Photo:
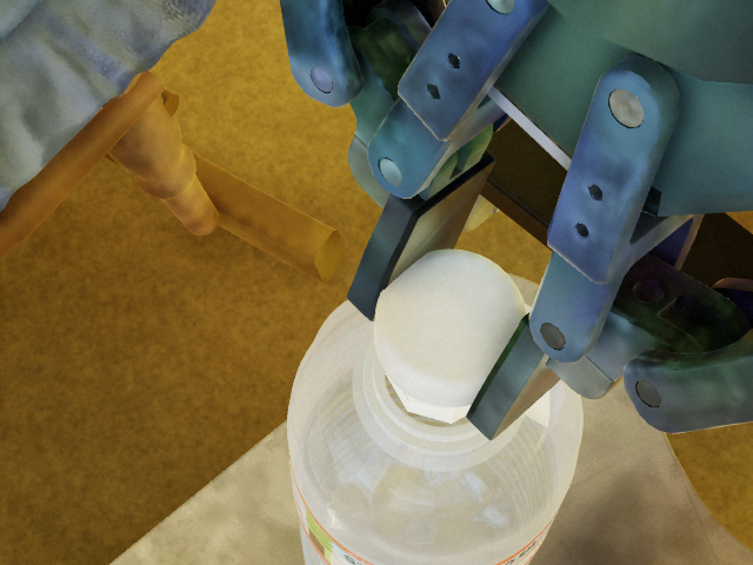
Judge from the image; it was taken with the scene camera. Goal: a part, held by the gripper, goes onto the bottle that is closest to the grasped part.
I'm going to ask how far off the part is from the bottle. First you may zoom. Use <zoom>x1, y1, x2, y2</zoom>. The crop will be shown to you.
<zoom>330, 230, 560, 460</zoom>
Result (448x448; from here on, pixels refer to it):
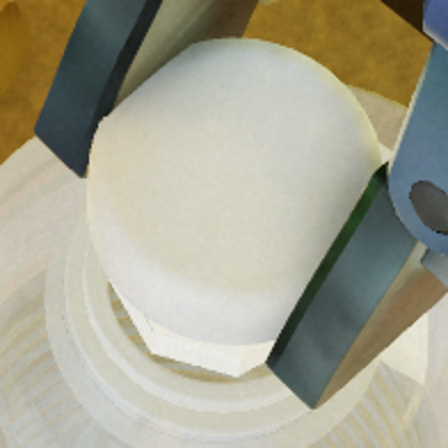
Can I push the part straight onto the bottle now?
Yes. It's lined up and straight, so guide it straight on.
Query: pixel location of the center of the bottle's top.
[225, 246]
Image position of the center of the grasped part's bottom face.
[233, 205]
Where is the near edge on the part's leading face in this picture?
[209, 345]
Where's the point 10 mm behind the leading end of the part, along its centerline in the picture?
[236, 172]
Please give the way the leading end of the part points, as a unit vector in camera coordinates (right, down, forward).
[0.01, 0.33, 0.94]
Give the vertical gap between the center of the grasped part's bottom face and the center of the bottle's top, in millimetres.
13.0
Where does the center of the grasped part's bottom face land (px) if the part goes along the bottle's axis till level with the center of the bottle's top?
[226, 245]
